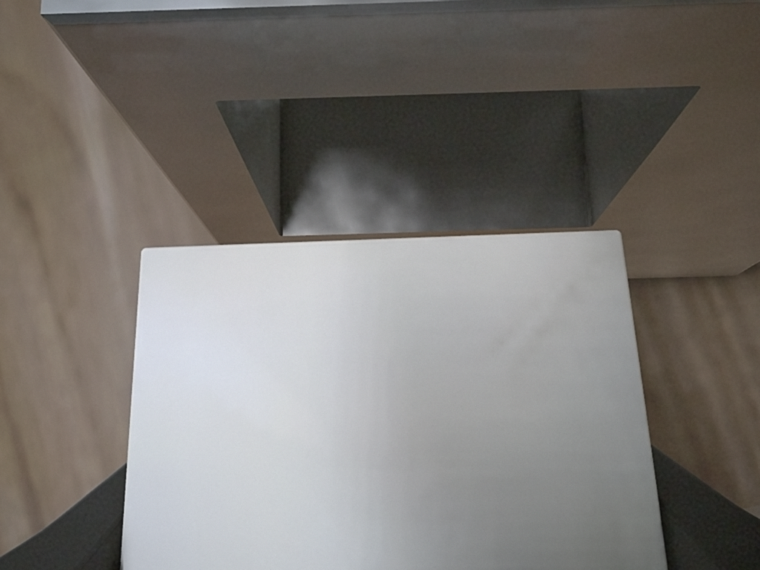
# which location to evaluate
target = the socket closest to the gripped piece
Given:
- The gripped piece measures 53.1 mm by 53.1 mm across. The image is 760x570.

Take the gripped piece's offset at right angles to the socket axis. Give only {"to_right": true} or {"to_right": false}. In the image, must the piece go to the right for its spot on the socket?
{"to_right": true}
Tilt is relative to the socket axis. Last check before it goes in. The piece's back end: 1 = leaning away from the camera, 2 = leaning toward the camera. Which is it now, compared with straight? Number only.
2
